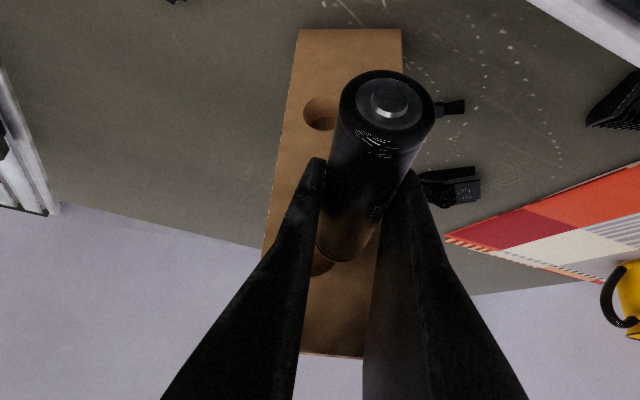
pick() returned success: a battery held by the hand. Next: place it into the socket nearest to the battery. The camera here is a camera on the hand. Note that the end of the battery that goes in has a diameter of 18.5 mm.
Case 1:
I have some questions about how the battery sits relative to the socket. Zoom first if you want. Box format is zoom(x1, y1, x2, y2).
zoom(280, 110, 480, 310)
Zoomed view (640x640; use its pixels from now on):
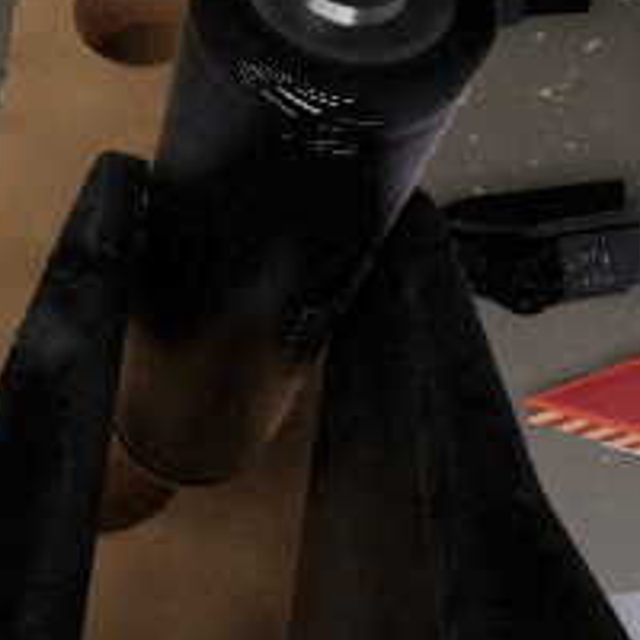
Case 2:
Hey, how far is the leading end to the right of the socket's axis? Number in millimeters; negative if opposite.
+11
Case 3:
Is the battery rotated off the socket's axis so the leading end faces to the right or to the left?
Left
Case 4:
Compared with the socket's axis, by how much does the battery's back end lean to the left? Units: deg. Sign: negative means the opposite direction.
-10
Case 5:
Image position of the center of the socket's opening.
x=100, y=445
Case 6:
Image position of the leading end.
x=189, y=411
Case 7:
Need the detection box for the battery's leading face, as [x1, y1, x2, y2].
[107, 336, 271, 491]
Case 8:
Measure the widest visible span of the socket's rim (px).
176 px
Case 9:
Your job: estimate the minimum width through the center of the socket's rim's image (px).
168 px
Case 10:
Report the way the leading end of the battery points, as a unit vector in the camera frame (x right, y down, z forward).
[-0.09, 0.47, 0.88]
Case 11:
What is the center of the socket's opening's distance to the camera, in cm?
12.8 cm
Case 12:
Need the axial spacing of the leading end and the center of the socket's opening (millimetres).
5 mm
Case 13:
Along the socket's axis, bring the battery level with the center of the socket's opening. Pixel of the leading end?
x=190, y=425
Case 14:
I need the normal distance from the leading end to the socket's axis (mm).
11 mm
